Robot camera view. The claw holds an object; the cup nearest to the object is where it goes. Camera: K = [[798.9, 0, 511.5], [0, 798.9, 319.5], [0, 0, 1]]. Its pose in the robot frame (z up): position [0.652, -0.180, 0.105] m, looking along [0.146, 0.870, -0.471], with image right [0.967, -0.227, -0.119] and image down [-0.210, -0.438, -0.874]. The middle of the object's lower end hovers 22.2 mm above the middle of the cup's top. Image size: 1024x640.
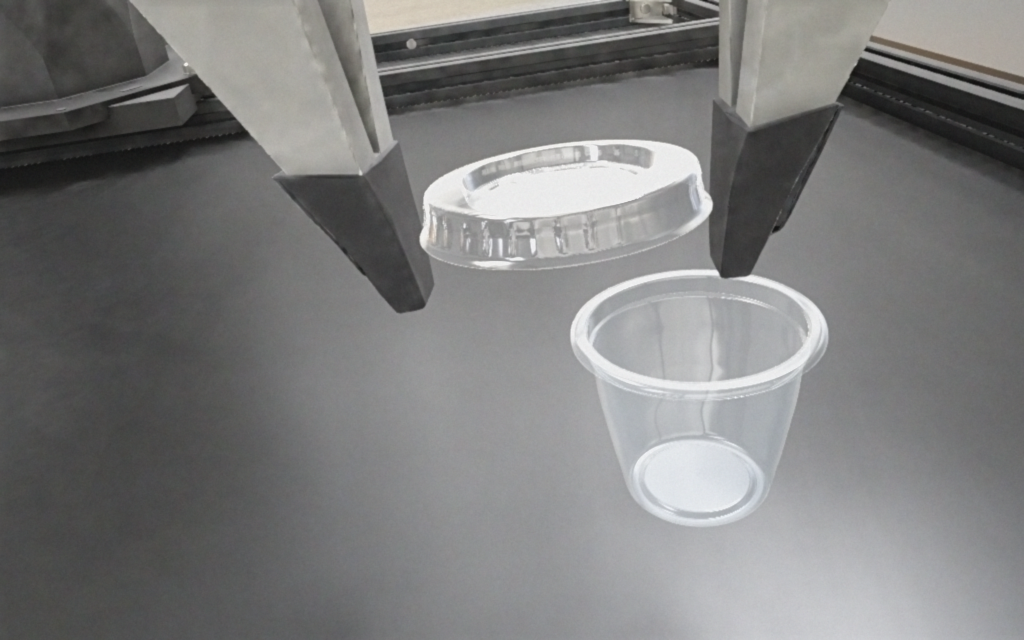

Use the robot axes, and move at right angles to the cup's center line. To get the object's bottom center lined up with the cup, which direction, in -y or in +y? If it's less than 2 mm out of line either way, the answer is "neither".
-y
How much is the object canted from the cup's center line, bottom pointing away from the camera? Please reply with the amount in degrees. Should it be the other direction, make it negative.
-4
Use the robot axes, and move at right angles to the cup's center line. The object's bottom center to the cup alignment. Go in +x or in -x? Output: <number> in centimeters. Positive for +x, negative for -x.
2.0
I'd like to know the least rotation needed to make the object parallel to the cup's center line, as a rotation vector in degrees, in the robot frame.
[5, 0, 0]
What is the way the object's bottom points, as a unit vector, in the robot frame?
[0.00, -0.08, -1.00]
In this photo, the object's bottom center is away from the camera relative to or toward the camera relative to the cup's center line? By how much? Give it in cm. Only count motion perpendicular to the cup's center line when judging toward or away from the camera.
toward, 0.2 cm
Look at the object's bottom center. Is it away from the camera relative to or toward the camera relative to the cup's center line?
toward
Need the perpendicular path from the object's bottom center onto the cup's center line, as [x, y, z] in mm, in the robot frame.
[20.4, -4.7, 0.0]
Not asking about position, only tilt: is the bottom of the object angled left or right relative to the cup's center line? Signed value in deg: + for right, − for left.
2
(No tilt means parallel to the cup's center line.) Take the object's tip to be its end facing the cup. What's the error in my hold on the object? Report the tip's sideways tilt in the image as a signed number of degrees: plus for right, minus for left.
2°
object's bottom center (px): (563,216)
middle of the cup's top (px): (694,321)
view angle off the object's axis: 73°
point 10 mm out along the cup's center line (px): (693,269)
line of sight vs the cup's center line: 61°
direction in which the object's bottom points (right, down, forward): [0.14, 0.91, 0.40]
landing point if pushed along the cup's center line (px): (574,334)
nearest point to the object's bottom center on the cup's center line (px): (693,201)
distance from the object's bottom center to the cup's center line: 2.1 cm
